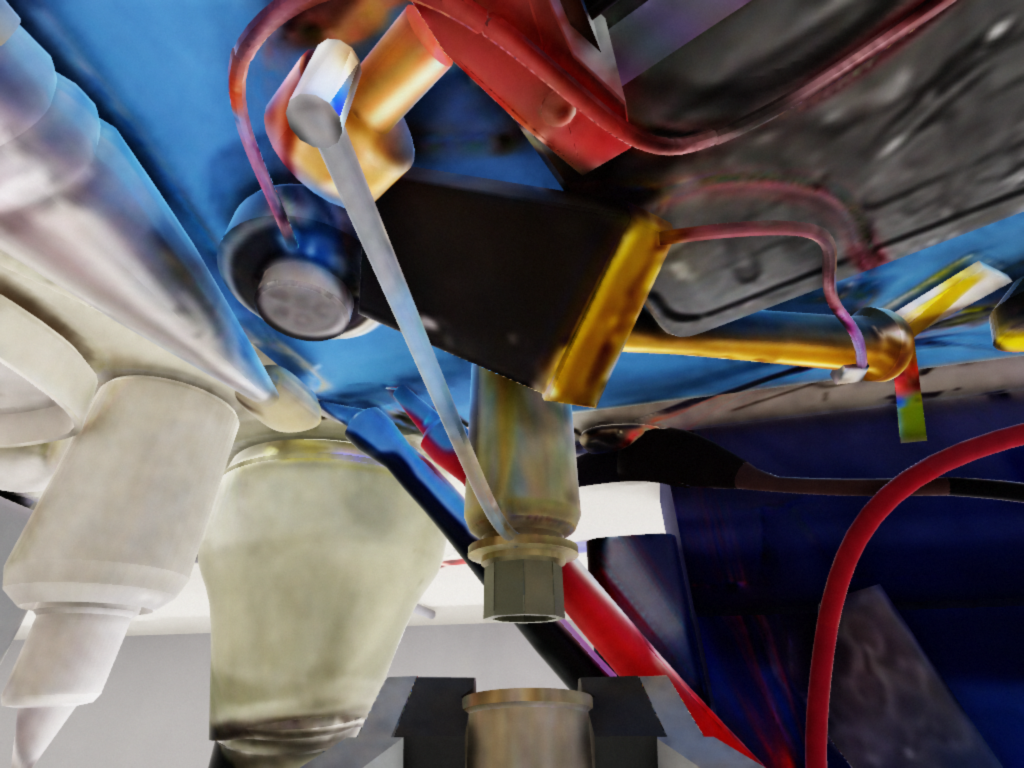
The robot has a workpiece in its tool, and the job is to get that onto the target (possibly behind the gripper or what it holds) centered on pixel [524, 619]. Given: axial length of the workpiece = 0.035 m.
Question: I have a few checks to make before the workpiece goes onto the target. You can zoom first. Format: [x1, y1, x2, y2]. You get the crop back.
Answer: [450, 528, 690, 768]
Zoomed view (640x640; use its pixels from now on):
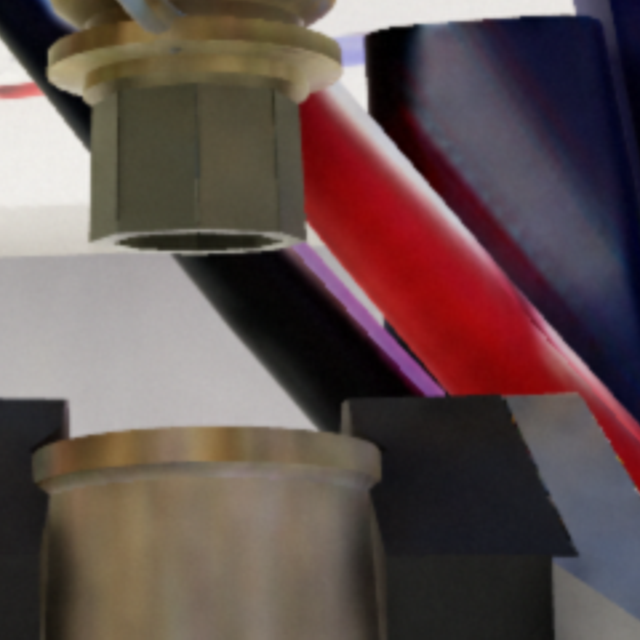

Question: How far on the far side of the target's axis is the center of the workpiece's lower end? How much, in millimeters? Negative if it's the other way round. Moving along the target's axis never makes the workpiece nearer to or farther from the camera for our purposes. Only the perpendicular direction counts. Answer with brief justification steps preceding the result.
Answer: Leading end at (205, 457), target at (197, 242)
Gap along the axis ≈ 11.2 mm
Pushed straight on, it lands at (201, 237)
Its miss has a component of 4.9 px to the near side
Scale that way ≈ 1.84 px/mm
Offset = 4.9 / 1.84 = 2.7 mm
=> -2.7

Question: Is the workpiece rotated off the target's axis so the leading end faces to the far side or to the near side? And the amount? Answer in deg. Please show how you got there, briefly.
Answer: If it were straight, the workpiece would be seen about 92° from end-on
It's seen about 82° from end-on
Its rear end leans 92 - 82 = 10° to the near side, so its leading end points to the far side
=> Far side, 10 degrees
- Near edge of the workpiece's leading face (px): (205, 425)
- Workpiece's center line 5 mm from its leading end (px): (208, 567)
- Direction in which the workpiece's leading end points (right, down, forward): [-0.01, -0.74, 0.67]
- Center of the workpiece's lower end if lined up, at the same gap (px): (201, 455)
